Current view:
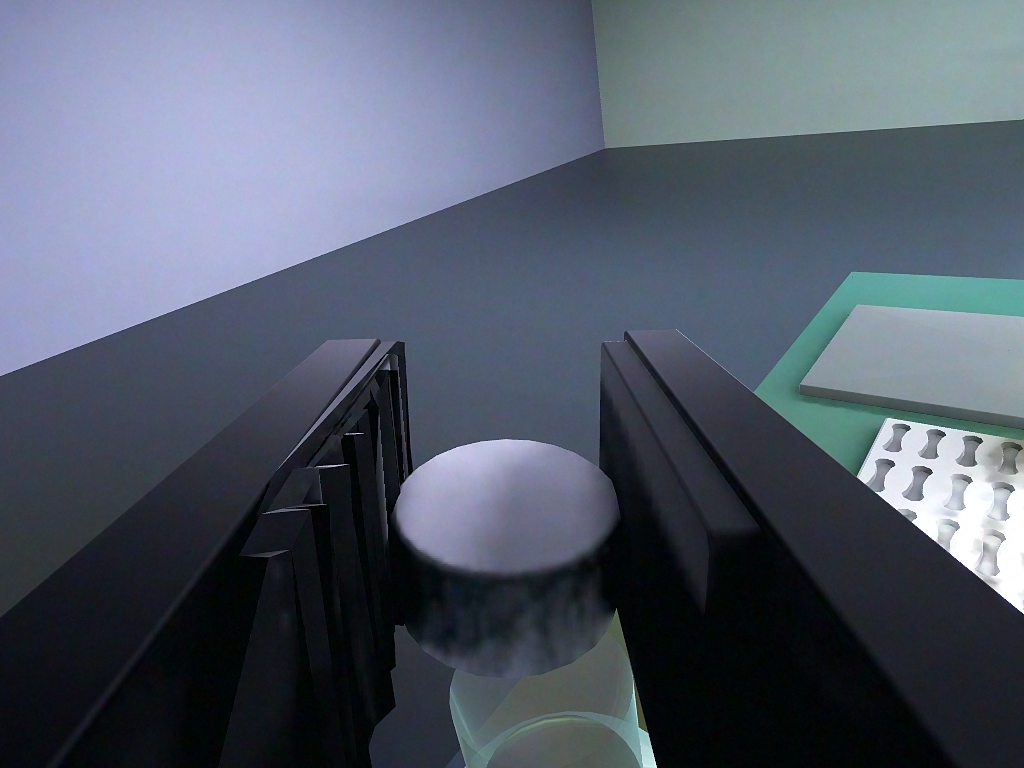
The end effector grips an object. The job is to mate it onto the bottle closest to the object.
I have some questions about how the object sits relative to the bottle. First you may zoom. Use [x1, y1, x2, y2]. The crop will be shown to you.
[220, 338, 650, 768]
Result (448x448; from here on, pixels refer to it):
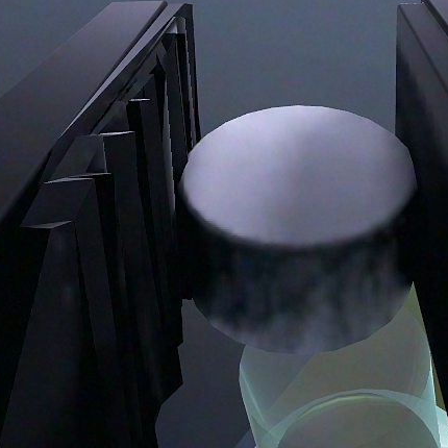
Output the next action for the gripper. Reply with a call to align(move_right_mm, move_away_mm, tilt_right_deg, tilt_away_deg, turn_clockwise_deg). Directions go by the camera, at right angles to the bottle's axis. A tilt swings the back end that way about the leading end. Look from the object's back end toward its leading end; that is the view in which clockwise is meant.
align(1.6, -3.2, -8, 2, 0)
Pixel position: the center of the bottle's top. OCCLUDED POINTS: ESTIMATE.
(333,357)
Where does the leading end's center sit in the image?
(300,266)
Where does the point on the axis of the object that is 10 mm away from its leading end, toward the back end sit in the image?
(299,194)
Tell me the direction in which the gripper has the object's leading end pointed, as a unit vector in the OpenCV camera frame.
[0.01, 0.90, 0.44]
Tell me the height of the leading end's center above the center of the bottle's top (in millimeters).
11.4 mm
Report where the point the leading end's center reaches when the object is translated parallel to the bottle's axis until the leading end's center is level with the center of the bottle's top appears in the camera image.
(315,338)
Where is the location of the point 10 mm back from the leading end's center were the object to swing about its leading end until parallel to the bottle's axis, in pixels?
(285,195)
